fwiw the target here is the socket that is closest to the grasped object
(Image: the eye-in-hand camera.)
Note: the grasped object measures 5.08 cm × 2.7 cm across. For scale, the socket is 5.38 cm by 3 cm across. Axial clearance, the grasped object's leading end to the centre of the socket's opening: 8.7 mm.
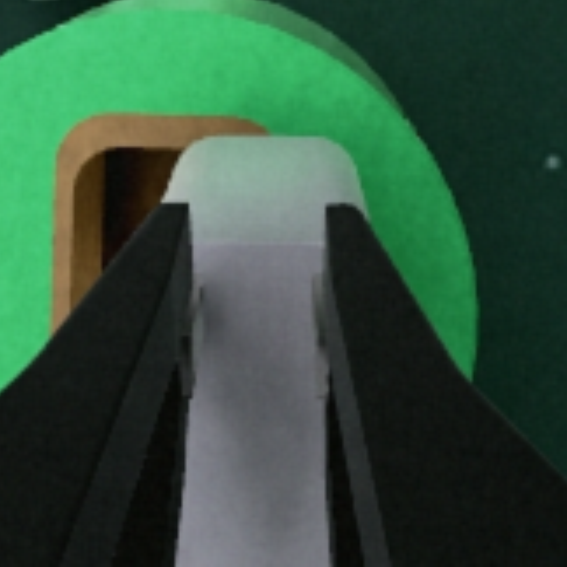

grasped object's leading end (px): x=265, y=305
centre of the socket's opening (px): x=166, y=320
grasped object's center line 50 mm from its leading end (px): x=257, y=478
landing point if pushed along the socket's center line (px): x=265, y=287
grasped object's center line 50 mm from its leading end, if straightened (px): x=259, y=465
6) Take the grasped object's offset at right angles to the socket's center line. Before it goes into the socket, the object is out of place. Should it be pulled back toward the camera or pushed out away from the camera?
Pushed out
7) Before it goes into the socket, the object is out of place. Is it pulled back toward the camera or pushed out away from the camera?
Pulled back
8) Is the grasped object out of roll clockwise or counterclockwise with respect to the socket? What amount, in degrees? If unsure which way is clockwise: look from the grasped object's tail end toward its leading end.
counterclockwise, 1 deg
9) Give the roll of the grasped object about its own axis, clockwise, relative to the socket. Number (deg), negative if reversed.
-1
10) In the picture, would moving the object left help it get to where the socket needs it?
Yes
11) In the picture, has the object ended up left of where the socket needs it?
No
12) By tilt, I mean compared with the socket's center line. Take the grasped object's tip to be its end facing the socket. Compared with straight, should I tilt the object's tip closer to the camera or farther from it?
Farther from the camera.
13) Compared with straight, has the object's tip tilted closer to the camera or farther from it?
Closer to the camera.
